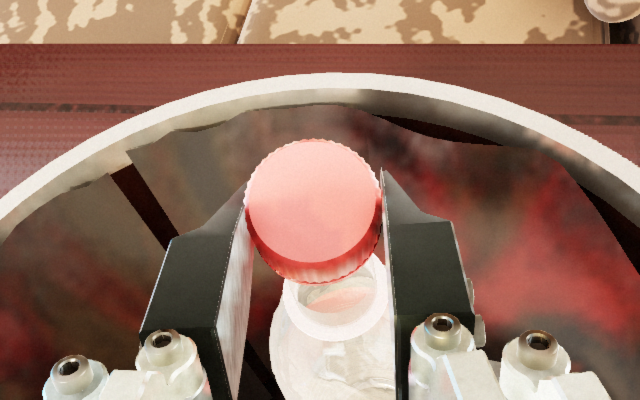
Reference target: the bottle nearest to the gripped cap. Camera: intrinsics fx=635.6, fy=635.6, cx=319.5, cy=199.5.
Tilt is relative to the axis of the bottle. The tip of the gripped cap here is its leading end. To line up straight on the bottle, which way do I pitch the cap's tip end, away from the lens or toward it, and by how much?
Toward the lens, 14.8°
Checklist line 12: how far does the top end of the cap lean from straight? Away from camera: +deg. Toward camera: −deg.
-14.8°
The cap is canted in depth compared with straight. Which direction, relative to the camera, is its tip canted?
Away from the camera
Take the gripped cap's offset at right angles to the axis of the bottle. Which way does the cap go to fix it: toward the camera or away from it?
Away from the camera, 4 mm.
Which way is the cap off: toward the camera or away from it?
Toward the camera, 4 mm.
